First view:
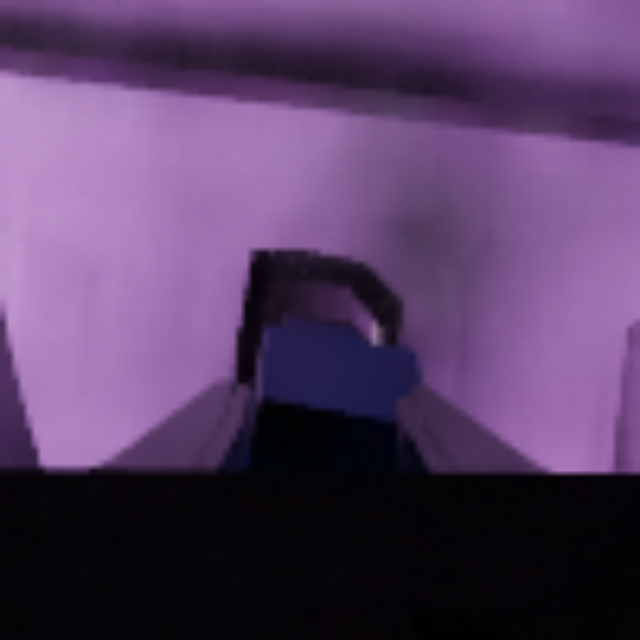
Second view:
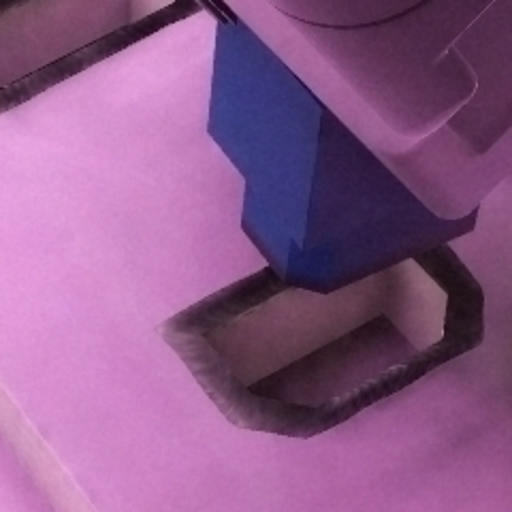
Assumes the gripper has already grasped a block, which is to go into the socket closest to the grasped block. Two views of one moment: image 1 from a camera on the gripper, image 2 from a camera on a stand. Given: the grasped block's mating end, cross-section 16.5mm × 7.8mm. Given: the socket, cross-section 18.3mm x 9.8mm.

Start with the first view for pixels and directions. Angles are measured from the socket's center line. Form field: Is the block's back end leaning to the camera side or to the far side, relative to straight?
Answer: The back end leans 2° to the camera side.

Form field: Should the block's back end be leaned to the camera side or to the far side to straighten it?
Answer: The back end should be leaned 2° to the far side.

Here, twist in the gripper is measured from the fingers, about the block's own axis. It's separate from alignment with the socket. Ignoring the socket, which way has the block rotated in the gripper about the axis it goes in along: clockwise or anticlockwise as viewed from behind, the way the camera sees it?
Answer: clockwise

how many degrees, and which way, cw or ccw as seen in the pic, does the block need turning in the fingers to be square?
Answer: 9° ccw

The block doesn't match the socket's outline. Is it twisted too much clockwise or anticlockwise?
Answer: clockwise

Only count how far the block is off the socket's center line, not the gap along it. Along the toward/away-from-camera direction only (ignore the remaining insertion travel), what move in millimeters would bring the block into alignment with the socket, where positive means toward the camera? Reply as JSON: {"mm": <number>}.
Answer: {"mm": -2.0}

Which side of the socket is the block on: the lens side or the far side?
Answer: the lens side
